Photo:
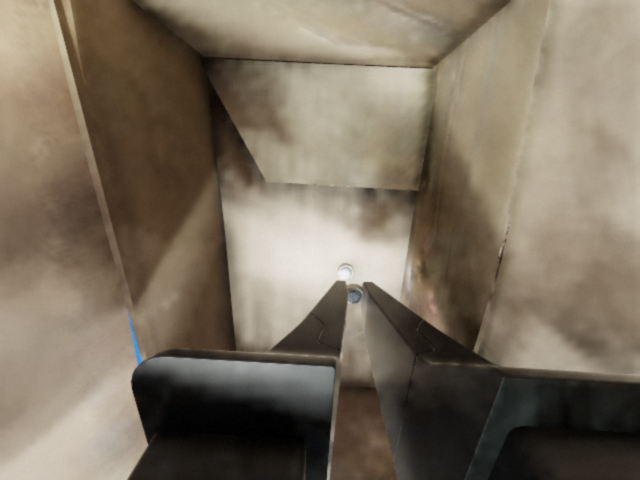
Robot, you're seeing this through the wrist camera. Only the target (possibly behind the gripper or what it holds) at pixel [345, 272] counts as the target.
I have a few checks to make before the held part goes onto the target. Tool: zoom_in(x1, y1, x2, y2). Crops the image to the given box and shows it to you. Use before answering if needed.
zoom_in(300, 240, 400, 340)
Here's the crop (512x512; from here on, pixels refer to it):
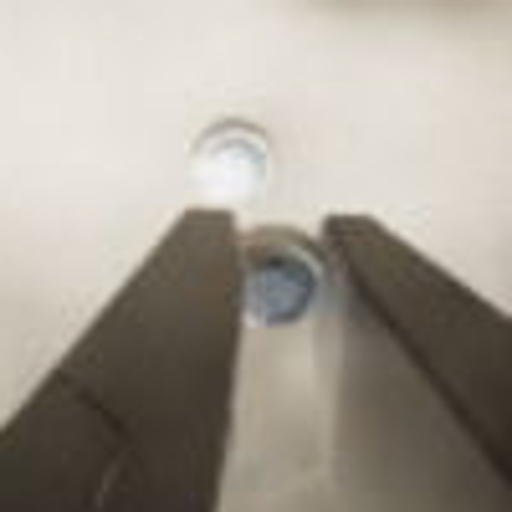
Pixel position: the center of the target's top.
(235, 168)
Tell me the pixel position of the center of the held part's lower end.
(271, 264)
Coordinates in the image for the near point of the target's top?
(227, 132)
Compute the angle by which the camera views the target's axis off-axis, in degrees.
27.0
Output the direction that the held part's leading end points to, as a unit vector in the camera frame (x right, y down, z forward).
[0.04, -0.42, 0.91]
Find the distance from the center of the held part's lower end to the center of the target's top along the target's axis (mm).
28.4
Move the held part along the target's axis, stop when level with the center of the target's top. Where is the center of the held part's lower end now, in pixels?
(241, 123)
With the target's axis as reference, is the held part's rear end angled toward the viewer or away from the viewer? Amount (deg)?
Hard to tell from this view: somewhere between 1.0° toward and 31.0° away. A closer look or another angle would help.
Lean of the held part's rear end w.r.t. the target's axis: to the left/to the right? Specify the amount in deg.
Can't tell exactly from this view: probably between 11.0° left and 21.0° right. A closer look or another angle would help.
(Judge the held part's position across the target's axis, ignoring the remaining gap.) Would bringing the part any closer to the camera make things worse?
Yes
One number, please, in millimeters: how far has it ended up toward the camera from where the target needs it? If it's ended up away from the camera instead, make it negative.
+5.0 mm
